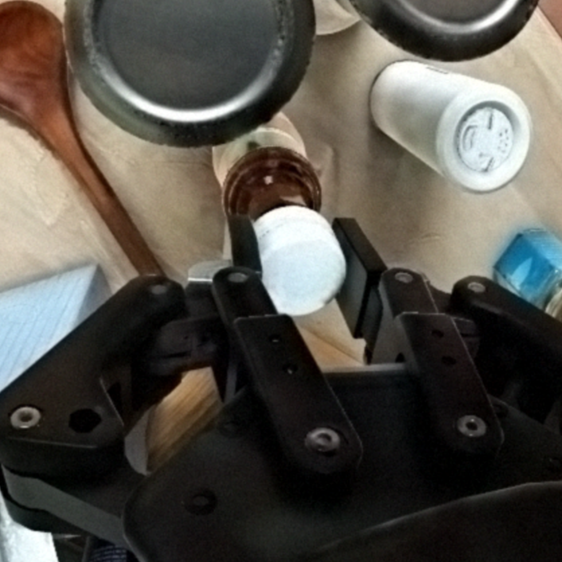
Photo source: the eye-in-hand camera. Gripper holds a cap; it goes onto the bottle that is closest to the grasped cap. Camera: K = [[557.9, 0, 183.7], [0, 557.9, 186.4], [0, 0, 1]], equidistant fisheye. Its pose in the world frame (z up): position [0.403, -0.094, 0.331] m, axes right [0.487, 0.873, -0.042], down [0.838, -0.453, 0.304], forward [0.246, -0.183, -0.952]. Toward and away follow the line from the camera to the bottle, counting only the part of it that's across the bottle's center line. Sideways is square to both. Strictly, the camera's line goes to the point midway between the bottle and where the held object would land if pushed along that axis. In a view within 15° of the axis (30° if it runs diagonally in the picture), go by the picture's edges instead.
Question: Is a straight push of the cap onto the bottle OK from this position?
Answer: Not yet. Tilt the cap's back end 5° towards the camera, pivoting on its leading end. Shift the cap 5.2 mm away from the camera. Then slide it straight on.
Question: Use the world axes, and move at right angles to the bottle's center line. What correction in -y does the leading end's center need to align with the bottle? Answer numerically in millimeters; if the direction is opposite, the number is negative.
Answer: 0.9
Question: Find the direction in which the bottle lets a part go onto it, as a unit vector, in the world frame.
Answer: [0.00, 0.00, -1.00]
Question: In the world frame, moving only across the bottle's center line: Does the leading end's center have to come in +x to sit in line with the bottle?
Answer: yes
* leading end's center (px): (288, 247)
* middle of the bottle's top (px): (283, 230)
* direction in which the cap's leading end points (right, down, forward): [0.00, -0.37, 0.93]
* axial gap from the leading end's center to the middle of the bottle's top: 26.8 mm
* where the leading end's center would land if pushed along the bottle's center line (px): (279, 217)
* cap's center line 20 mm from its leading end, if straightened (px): (298, 276)
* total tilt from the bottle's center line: 5°
